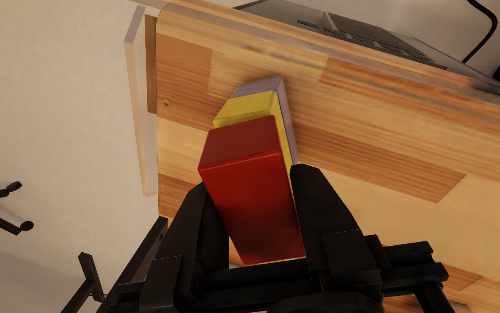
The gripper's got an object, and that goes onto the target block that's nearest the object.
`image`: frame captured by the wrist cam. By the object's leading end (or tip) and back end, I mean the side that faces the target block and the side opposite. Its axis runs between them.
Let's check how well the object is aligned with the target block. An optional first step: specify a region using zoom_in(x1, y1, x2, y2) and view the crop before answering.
zoom_in(150, 60, 360, 270)
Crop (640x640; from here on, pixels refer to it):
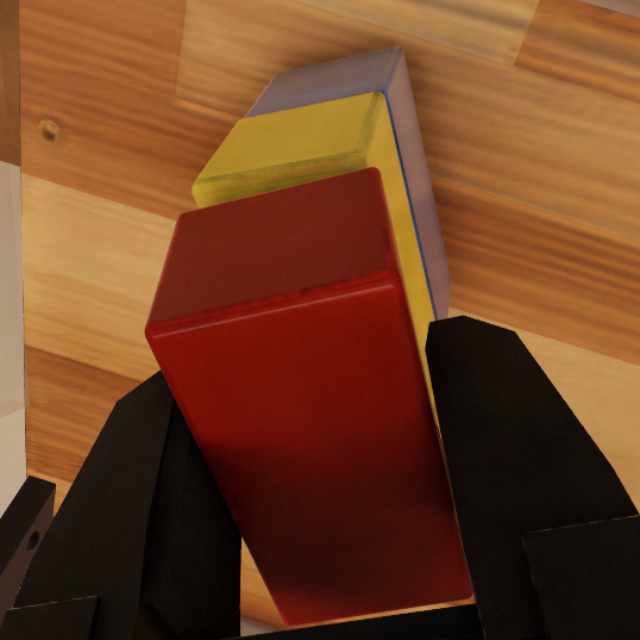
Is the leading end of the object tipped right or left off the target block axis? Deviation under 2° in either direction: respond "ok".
left
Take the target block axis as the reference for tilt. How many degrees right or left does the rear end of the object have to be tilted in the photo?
11° left.
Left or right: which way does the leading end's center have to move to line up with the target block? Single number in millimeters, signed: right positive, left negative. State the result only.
-1.5
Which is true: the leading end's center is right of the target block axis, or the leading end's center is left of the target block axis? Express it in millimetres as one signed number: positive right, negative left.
1.5
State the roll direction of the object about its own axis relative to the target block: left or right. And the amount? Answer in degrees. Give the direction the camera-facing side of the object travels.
right, 1°
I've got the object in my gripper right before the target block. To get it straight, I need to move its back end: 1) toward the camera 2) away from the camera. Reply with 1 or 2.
2
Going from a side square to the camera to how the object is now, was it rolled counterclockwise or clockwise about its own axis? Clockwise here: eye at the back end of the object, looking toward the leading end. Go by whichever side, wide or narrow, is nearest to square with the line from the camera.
counterclockwise
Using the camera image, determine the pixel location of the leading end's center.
(326, 348)
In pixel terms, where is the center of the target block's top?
(322, 332)
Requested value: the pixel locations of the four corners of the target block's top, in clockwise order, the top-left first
(184, 186), (362, 154), (437, 454), (292, 461)
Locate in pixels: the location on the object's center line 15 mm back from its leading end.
(329, 412)
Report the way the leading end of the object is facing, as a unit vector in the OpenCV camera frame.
[0.00, -0.56, 0.83]
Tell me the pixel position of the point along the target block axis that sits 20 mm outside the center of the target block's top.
(297, 414)
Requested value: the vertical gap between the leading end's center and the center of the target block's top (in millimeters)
4.5 mm
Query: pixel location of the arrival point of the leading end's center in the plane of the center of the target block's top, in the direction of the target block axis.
(331, 332)
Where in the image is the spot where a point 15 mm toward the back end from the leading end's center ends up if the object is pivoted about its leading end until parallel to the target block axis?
(308, 412)
